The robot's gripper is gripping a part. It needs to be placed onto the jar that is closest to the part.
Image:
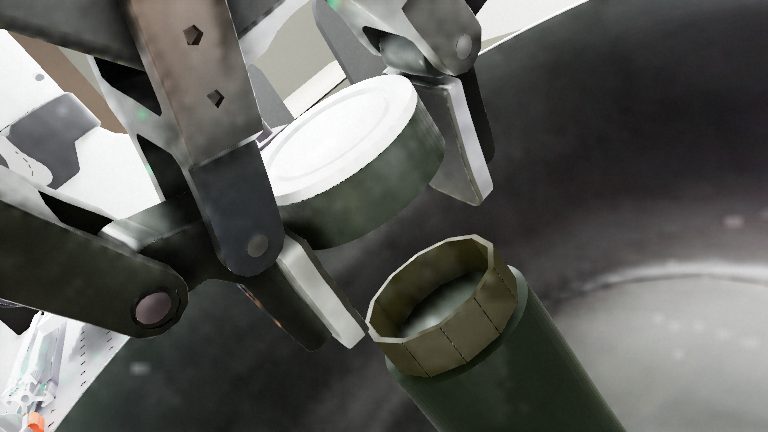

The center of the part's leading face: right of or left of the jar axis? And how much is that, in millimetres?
2.5 mm right
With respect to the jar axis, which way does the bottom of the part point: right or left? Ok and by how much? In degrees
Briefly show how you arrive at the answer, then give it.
Bottom at [364, 184]
10 mm back along its center line: [339, 149]
If it were straight, that would be at [337, 148]
The difference has a component of 1.1 px right
At about 4.71 px/mm, that's 1.1 / 4.71 = 0.2 mm
Its tail end leans asin(0.2 / 10) = 1° that way, so its bottom points left
=> 1° left
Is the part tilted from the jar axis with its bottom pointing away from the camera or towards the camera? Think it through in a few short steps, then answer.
Bottom at [364, 184]
10 mm back along its center line: [339, 149]
If it were straight, that would be at [337, 148]
The difference has a component of 1.4 px towards the camera
At about 0.99 px/mm, that's 1.4 / 0.99 = 1.4 mm
Its tail end leans asin(1.4 / 10) = 8° that way, so its bottom points away from the camera
=> away
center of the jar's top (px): [427, 285]
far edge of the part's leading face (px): [344, 158]
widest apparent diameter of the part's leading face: 182 px
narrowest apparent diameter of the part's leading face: 76 px
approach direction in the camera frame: [0.57, 0.75, 0.34]
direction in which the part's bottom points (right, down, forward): [0.52, 0.72, 0.47]
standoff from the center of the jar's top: 28.8 mm
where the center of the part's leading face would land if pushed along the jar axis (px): [435, 278]
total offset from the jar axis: 2.5 mm
